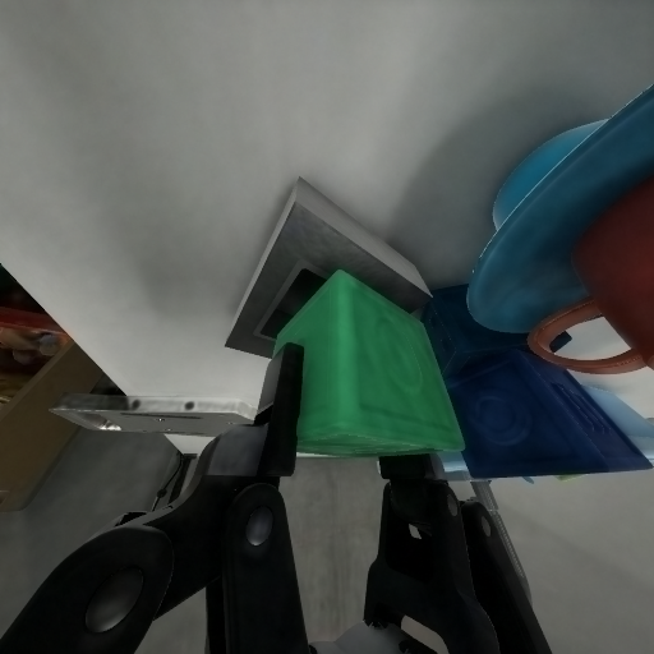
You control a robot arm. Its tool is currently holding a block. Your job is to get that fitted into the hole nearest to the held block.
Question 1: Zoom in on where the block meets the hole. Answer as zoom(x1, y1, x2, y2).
zoom(140, 140, 530, 530)
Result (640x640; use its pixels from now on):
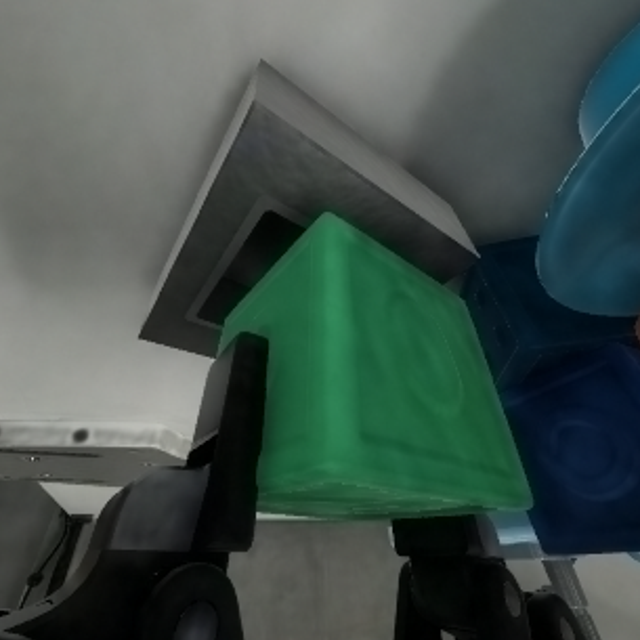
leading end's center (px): (338, 308)
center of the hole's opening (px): (296, 301)
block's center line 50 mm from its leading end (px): (347, 489)
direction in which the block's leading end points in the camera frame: [0.02, -0.79, 0.61]
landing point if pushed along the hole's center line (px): (334, 278)
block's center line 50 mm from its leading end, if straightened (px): (363, 488)
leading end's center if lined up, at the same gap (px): (297, 329)

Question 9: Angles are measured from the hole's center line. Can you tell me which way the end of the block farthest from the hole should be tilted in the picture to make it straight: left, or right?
Right

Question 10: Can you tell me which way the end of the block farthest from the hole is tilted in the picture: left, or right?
Left

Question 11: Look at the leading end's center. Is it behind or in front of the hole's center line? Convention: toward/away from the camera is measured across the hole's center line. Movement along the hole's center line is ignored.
in front

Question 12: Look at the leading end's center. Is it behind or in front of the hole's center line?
in front

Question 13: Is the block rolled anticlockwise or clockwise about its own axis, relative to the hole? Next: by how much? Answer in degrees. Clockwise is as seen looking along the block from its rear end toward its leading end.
clockwise, 2°
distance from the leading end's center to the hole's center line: 17 mm
